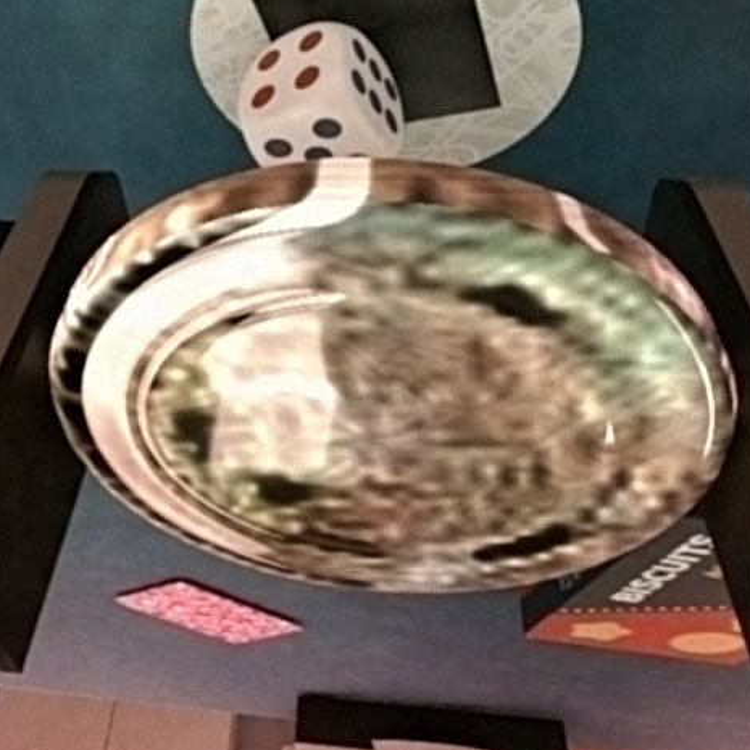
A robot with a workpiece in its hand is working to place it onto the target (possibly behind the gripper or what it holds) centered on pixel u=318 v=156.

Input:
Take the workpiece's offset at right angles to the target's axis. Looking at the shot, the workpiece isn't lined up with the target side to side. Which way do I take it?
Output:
Left
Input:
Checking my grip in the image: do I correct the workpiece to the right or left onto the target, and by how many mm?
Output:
Left, 7.5 mm
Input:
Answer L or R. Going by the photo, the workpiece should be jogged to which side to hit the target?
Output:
L
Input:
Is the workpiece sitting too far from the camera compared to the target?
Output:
No
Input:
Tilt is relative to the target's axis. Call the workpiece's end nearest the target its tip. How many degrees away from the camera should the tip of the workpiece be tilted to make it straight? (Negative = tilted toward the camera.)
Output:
-6°
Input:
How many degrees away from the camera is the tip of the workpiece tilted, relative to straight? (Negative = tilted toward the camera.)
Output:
6°
